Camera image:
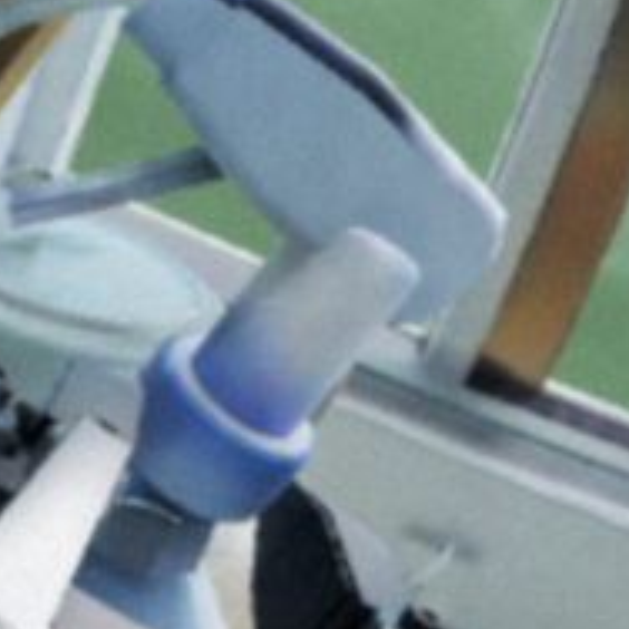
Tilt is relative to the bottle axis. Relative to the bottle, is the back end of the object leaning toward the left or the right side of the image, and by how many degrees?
Toward the right side, 15 degrees
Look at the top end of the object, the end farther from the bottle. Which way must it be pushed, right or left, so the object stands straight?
Left
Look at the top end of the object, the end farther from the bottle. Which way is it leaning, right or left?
Right
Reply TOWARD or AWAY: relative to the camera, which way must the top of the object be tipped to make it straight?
AWAY
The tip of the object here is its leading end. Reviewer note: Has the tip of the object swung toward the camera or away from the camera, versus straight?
The tip has swung 3° away from the camera.
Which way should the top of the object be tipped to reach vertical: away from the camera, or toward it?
away
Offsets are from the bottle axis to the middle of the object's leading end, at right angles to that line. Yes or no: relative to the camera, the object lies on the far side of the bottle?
No
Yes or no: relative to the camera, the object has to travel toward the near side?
No
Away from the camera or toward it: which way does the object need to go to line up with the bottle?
away
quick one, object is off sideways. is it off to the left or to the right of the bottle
to the right
